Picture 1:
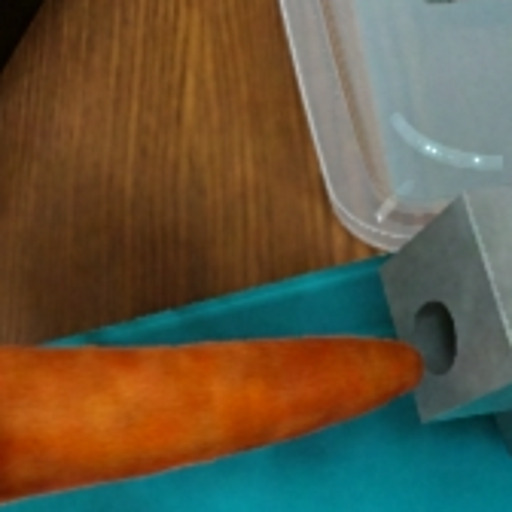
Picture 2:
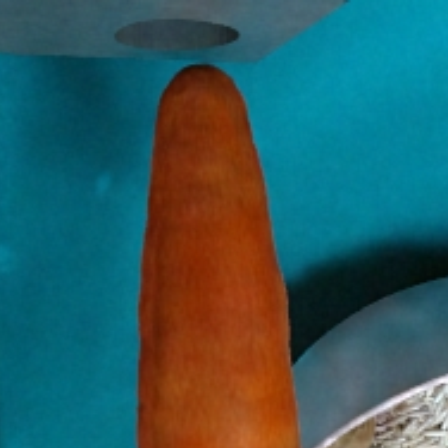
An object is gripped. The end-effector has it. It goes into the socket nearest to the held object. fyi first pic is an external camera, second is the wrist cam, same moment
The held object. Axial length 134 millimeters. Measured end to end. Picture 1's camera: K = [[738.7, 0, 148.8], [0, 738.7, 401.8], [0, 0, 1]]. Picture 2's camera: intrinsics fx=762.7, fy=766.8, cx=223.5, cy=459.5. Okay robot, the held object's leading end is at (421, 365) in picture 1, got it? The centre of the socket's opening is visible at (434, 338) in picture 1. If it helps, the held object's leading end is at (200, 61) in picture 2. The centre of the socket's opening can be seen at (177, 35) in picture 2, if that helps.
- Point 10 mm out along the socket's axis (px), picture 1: (385, 344)
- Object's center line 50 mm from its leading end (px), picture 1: (162, 398)
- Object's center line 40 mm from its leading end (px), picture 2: (211, 404)
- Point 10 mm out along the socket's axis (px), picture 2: (181, 135)
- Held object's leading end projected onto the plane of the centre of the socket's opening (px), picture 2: (200, 46)
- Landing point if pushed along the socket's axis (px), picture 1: (428, 364)
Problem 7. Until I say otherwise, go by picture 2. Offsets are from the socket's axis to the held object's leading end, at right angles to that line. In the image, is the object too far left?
No
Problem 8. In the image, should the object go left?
Yes
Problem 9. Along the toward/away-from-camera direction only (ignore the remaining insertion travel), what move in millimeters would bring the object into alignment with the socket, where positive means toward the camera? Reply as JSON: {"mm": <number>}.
{"mm": 5}
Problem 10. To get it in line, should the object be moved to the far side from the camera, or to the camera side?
To the camera side, 5 mm.
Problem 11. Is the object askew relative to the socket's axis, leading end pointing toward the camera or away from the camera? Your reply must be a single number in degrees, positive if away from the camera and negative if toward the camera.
0
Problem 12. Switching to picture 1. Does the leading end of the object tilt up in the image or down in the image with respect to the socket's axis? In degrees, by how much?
0°
